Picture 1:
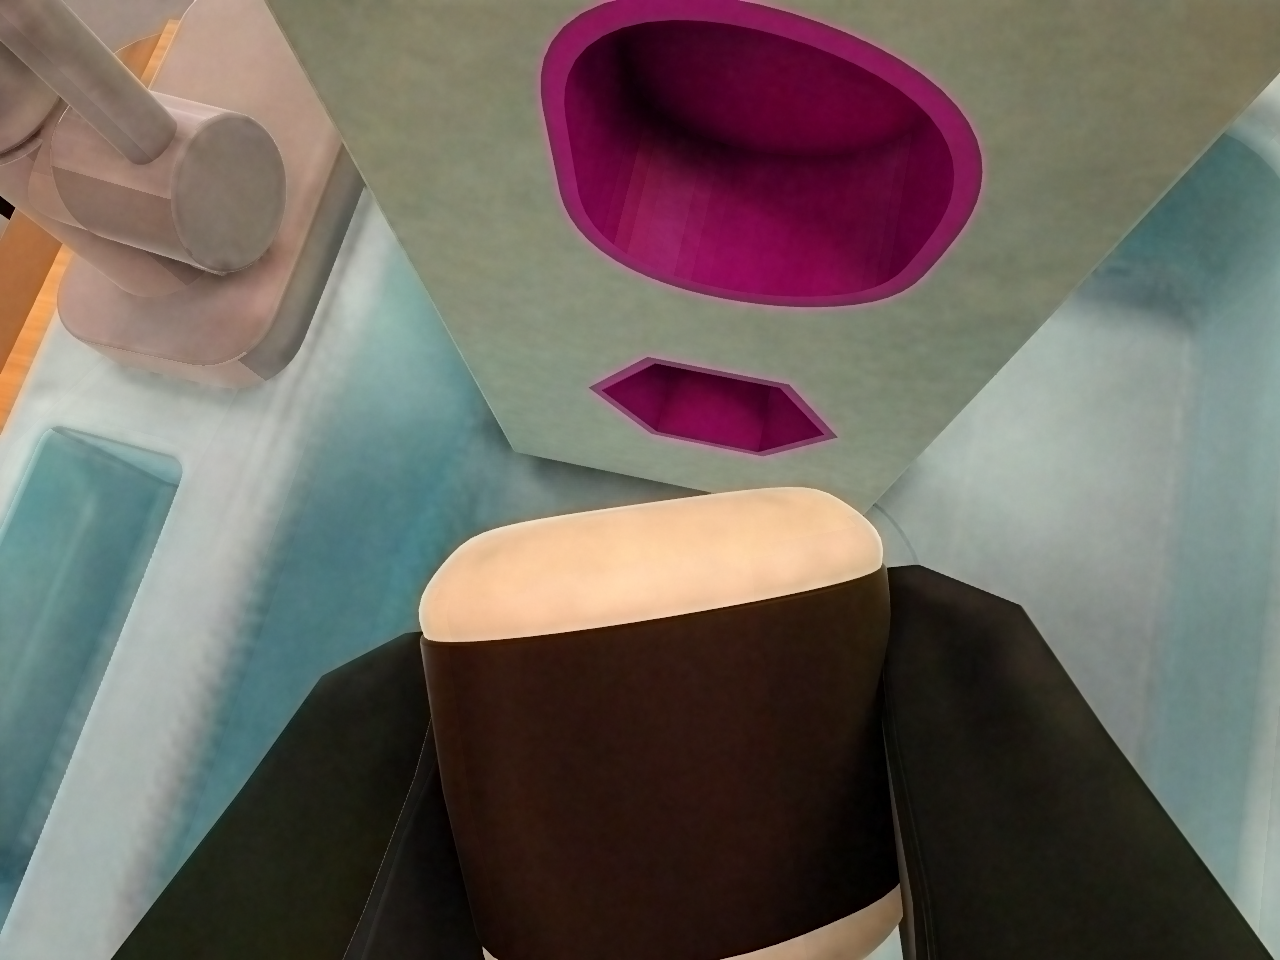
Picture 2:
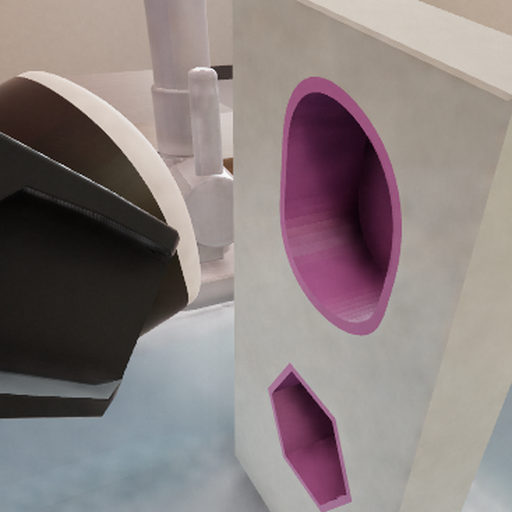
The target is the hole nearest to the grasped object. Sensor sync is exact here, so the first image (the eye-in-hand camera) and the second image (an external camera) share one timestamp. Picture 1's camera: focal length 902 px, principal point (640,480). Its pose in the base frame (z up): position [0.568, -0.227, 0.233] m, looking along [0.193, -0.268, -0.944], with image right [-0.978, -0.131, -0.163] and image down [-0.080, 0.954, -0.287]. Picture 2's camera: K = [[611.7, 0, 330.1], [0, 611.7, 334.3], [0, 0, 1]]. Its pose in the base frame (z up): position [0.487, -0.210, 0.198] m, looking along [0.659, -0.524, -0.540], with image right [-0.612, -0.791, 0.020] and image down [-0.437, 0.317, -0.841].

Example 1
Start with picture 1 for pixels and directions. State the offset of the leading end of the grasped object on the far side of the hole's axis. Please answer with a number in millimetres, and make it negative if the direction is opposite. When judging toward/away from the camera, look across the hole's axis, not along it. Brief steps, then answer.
Picture 1: leading end at (638,503), hole at (744,187)
Picture 2: leading end at (134,185), hole at (330,212)
Let g be the gap along the axis, d the offset away from picture 1's camera, and s the offset to the right in picture 1
s ≈ -3.1 mm
In picture 1 it looks 24.9 mm out along the axis: 0.84 g + 0.55 d + 0.01 s = 24.9
In picture 2 it looks -11.0 mm across the axis (down is positive): 0.8 d + 0.59 s = -11.0
Solving: g = 37.2 mm, d = -11.5 mm
=> -11.5
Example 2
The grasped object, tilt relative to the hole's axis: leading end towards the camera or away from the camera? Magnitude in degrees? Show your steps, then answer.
If it were straight, the grasped object would be seen about 77° from end-on
It's seen about 89° from end-on
Its back end leans 89 - 77 = 12° away from the camera, so its leading end points towards the camera
=> 12° towards
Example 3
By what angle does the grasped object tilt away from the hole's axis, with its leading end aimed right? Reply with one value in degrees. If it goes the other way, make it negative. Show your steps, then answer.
Leading end at (638,503)
30 mm back along its center line: (692,883)
If it were straight, that would be at (546,904)
The difference has a component of 142.4 px right
At about 13.41 px/mm, that's 142.4 / 13.41 = 10.6 mm
Its back end leans asin(10.6 / 30) = 21° that way, so its leading end points left
=> -21
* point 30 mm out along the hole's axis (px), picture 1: (684,464)
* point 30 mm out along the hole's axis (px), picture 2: (186,244)
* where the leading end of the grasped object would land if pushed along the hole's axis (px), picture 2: (329,152)
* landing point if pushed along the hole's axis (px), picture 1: (728,109)
